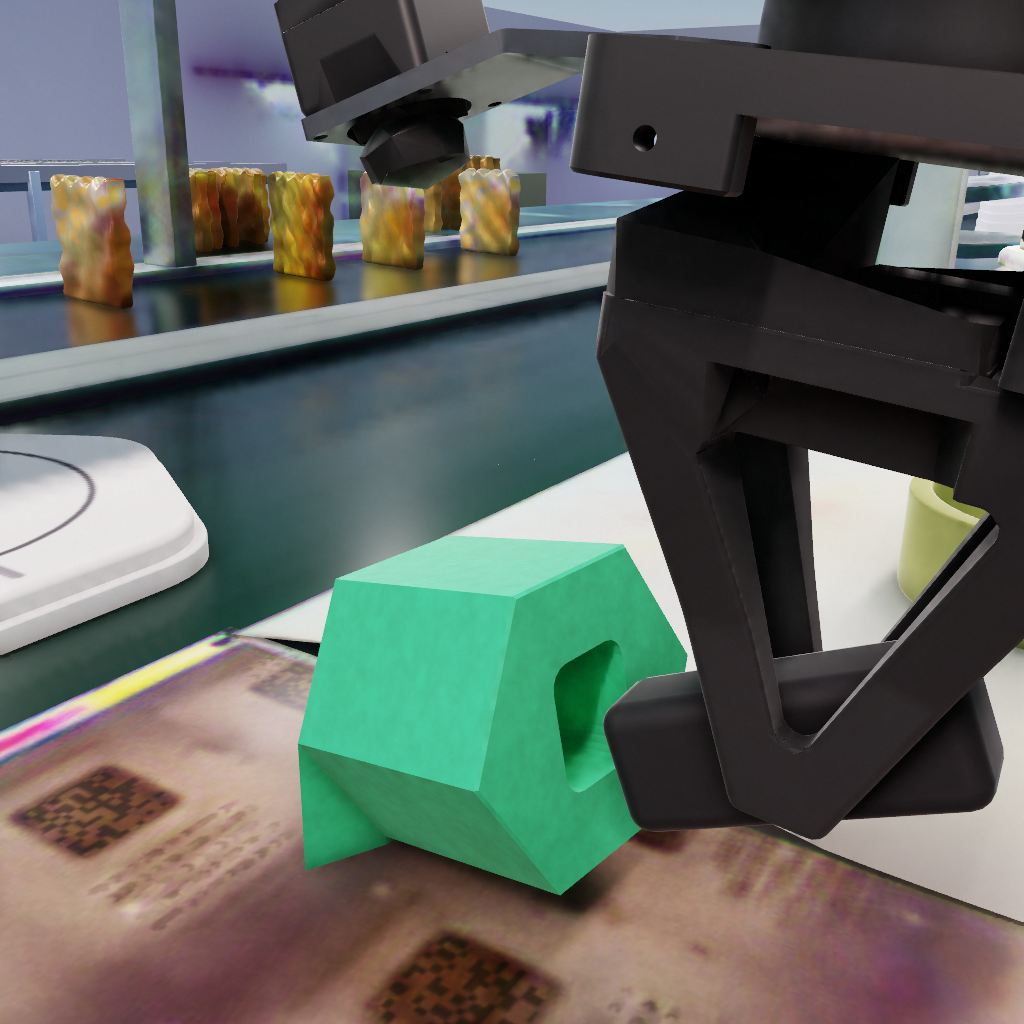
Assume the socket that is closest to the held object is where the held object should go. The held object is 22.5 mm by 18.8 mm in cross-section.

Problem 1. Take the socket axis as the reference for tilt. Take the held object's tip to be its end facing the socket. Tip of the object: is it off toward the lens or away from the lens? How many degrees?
Toward the lens, 6°
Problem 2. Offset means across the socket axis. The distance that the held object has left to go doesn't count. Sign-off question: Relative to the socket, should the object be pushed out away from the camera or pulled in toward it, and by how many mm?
In toward the camera, 2.2 mm
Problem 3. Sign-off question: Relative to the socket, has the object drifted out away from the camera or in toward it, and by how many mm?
Out away from the camera, 2.2 mm
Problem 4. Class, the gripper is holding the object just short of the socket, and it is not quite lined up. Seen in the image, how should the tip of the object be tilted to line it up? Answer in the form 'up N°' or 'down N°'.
up 16°
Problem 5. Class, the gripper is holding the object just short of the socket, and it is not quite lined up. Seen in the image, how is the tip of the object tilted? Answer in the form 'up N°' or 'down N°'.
down 16°
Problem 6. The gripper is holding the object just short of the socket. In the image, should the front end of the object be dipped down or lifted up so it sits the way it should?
up
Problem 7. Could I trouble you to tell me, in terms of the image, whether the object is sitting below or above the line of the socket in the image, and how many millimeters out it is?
Below, 5.4 mm
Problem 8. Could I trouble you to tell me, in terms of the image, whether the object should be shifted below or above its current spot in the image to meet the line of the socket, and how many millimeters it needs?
Above, 5.4 mm
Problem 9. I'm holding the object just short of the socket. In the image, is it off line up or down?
down
